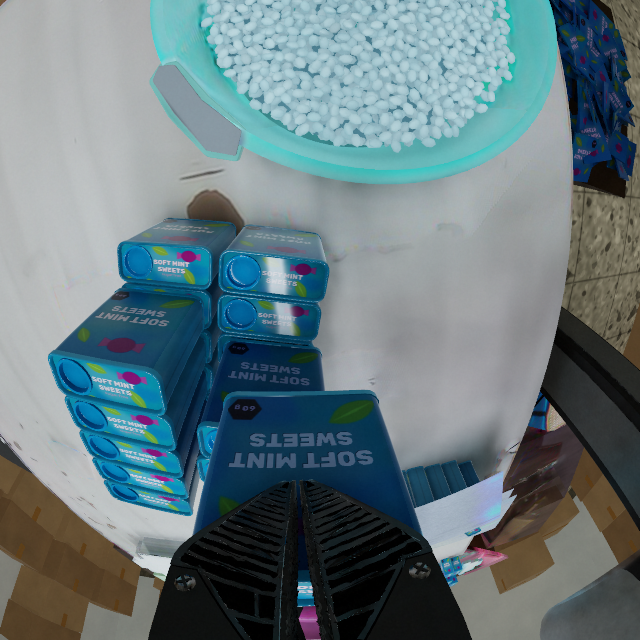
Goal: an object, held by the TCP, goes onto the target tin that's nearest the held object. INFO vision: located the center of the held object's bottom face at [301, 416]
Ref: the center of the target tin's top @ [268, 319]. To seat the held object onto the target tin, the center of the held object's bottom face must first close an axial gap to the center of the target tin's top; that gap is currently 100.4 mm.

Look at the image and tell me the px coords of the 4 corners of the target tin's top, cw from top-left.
[217, 293], [323, 304], [316, 343], [217, 332]
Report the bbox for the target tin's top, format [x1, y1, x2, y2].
[217, 293, 323, 343]
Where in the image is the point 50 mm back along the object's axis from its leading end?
[304, 489]
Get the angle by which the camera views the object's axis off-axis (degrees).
42 degrees
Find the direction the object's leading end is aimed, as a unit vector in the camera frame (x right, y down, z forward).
[-0.07, -0.40, 0.91]
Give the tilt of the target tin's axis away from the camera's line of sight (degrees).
28 degrees
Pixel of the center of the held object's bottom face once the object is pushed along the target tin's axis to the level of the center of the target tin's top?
[298, 327]
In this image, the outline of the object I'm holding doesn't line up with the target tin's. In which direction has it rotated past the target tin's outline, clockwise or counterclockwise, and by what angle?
Counterclockwise, 8°.
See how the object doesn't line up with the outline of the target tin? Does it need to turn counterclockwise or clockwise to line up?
clockwise
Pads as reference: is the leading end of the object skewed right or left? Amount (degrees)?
right, 1 degree
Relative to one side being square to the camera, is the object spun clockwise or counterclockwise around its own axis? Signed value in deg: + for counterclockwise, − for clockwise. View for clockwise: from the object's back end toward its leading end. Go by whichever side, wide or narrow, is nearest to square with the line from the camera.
-1
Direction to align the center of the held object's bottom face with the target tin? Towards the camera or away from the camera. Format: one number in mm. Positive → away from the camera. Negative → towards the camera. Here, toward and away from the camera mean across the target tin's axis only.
-6.1
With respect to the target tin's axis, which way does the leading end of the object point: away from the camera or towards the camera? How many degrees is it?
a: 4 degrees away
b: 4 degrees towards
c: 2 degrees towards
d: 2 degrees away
a
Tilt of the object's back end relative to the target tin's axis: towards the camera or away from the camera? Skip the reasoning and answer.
towards
